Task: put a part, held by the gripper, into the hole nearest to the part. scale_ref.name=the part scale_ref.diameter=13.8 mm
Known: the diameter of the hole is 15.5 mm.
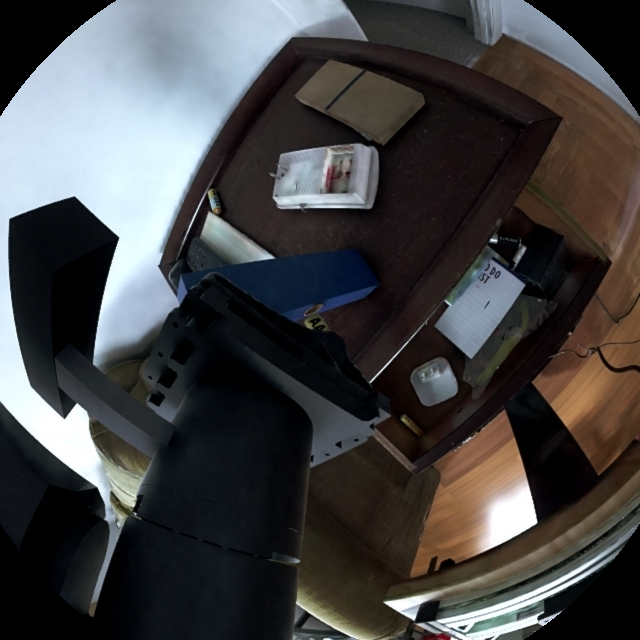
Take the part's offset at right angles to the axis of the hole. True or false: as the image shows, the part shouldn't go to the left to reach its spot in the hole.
True
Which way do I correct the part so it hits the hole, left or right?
right
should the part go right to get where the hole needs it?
yes
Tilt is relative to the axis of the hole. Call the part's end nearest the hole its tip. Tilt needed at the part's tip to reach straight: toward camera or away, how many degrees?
Toward, 8°
